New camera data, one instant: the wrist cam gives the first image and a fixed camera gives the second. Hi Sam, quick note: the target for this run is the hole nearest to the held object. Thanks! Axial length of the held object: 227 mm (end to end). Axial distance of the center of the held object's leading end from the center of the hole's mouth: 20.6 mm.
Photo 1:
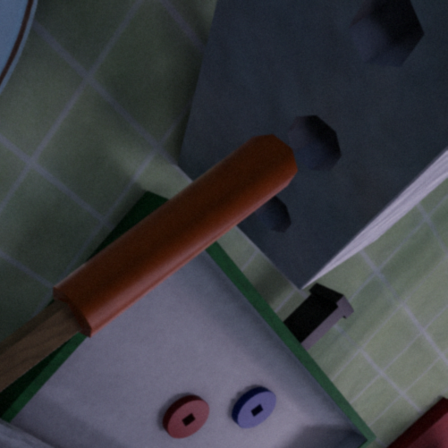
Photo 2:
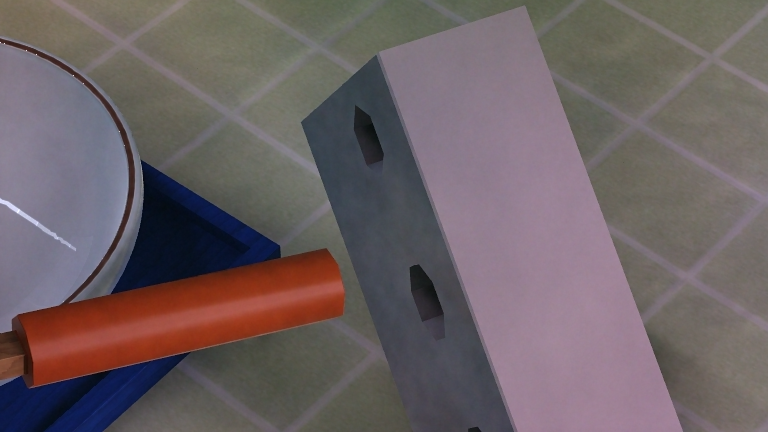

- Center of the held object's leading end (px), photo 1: [271, 160]
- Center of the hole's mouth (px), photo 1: [313, 143]
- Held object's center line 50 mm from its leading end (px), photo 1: [138, 261]
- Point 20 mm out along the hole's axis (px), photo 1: [258, 180]
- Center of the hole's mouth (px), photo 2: [427, 302]
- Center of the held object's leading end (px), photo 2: [331, 283]
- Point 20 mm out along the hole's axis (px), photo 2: [349, 330]
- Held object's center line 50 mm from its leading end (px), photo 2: [126, 328]
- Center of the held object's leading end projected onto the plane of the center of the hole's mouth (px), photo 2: [411, 255]
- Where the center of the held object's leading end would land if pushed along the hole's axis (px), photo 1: [331, 119]
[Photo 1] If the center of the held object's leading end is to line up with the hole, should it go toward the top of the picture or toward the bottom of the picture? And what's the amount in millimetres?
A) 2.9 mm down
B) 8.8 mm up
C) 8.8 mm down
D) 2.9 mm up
A
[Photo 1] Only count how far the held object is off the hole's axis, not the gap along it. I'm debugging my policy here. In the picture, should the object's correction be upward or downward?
Downward
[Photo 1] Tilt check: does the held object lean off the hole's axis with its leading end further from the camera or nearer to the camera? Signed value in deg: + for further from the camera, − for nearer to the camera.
+8
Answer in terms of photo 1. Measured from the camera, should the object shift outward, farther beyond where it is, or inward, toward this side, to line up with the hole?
Outward
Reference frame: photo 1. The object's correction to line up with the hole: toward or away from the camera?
Away
